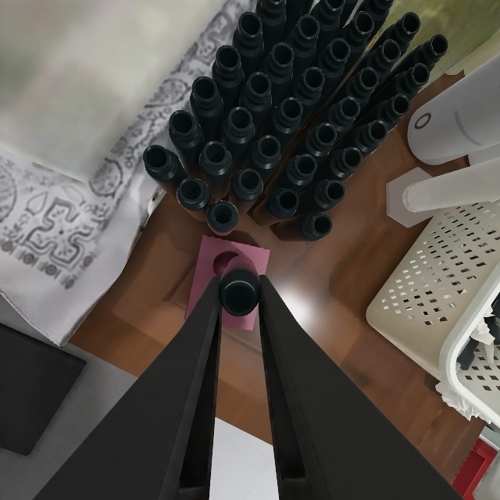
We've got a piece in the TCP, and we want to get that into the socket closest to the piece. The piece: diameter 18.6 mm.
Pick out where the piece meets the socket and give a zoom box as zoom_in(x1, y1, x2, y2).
zoom_in(190, 230, 300, 340)
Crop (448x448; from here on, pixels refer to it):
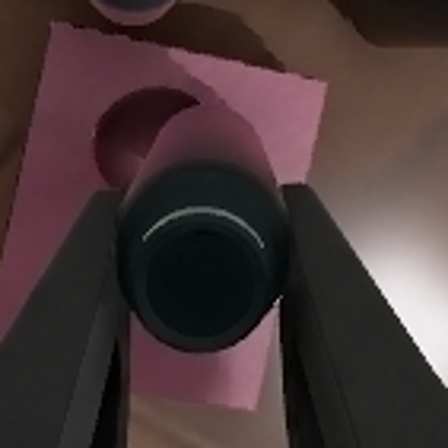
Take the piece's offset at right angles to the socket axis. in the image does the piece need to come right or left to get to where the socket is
left
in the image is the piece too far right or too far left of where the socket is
too far right
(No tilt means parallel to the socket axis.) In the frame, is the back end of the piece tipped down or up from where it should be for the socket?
down
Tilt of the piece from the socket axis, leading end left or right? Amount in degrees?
6° right
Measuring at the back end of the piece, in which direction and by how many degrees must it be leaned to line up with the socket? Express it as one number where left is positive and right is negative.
-6°
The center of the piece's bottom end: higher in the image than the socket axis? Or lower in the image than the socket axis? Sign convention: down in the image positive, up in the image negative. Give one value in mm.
1
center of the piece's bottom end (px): [208, 159]
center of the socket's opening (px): [158, 154]
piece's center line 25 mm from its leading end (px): [206, 191]
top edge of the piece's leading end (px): [208, 103]
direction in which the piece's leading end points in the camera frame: [-0.04, -0.07, 1.00]
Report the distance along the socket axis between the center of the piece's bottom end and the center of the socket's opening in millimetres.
Unclear from nearly end-on: about 0 to 6 mm. A look from the side would help.
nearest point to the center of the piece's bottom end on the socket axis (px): [158, 156]
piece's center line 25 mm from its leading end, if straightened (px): [226, 185]
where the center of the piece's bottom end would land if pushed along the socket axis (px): [206, 157]
